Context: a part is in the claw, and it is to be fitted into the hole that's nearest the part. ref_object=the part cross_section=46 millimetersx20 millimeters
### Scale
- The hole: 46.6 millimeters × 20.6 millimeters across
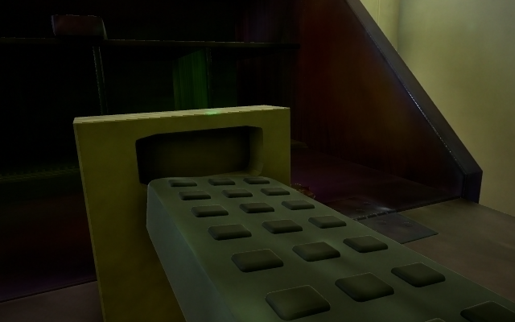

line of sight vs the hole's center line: 21 degrees
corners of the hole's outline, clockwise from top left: (134, 136), (262, 124), (264, 176), (141, 196)
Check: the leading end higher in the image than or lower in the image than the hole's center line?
lower
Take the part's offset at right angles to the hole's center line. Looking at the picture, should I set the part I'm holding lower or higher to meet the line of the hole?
higher
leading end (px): (209, 199)
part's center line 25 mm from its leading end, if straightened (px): (236, 224)
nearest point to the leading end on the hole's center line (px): (208, 159)
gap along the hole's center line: 3 mm
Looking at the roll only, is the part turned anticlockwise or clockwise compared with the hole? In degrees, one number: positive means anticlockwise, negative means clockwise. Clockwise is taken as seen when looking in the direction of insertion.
-8
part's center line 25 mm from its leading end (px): (237, 225)
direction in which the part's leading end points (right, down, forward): [-0.45, -0.21, 0.87]
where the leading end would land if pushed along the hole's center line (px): (206, 196)
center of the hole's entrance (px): (205, 158)
